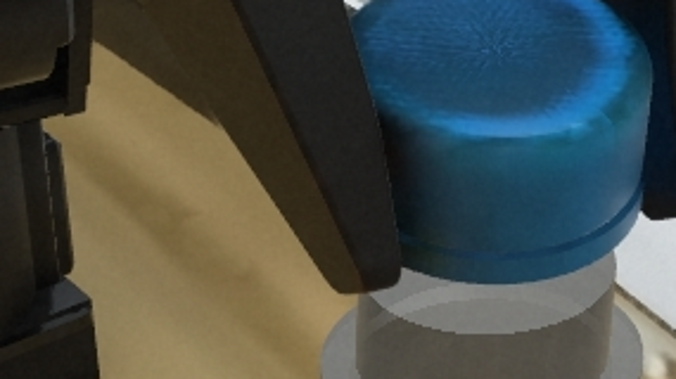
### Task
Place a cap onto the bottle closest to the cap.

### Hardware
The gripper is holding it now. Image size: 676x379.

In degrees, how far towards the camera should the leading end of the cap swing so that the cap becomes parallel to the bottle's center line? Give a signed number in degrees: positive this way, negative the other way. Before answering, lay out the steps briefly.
Leading end at (482, 182)
10 mm back along its center line: (488, 101)
If it were straight, that would be at (481, 94)
The difference has a component of 6.4 px nearer to the camera
At about 4.72 px/mm, that's 6.4 / 4.72 = 1.4 mm
Its back end leans asin(1.4 / 10) = 8° that way, so its leading end points further from the camera
Final answer: +8
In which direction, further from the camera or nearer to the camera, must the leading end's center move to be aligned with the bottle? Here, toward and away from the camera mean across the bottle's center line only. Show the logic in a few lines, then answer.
Leading end at (482, 182), bottle at (487, 262)
Gap along the axis ≈ 8.0 mm
Pushed straight on, it lands at (483, 250)
Its miss has a component of 12.4 px further from the camera
Scale that way ≈ 5.17 px/mm
Offset = 12.4 / 5.17 = 2.4 mm
Final answer: nearer
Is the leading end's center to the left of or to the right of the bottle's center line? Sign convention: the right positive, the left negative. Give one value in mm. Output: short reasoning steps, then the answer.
Leading end at (482, 182), bottle at (487, 262)
Gap along the axis ≈ 8.0 mm
Pushed straight on, it lands at (483, 250)
Its miss has a component of 3.5 px to the left
Scale that way ≈ 9.82 px/mm
Offset = 3.5 / 9.82 = 0.4 mm
Final answer: -0.4
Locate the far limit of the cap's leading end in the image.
(483, 90)
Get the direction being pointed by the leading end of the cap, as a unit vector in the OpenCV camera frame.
[-0.03, 0.81, 0.59]
